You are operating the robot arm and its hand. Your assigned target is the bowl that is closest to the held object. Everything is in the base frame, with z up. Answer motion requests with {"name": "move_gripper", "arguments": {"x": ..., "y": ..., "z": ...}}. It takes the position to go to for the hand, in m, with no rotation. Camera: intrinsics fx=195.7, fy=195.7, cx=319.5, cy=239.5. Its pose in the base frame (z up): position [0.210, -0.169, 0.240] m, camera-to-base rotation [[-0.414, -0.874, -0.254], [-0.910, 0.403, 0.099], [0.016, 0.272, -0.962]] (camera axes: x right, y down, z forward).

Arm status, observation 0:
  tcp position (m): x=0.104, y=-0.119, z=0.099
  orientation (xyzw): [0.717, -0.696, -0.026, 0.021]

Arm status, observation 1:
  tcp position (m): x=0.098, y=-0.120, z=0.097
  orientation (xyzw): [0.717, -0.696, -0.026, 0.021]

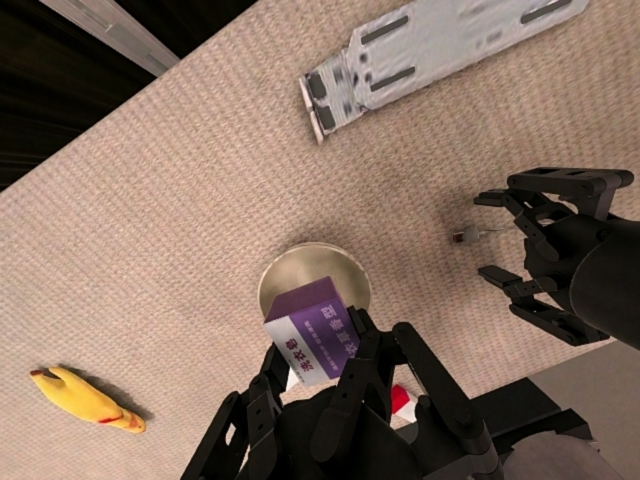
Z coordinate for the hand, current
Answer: 0.097 m
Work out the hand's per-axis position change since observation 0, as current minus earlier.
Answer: x=-0.006, y=-0.001, z=-0.002
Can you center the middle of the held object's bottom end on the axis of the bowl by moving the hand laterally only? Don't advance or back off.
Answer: {"name": "move_gripper", "arguments": {"x": 0.107, "y": -0.121, "z": 0.097}}
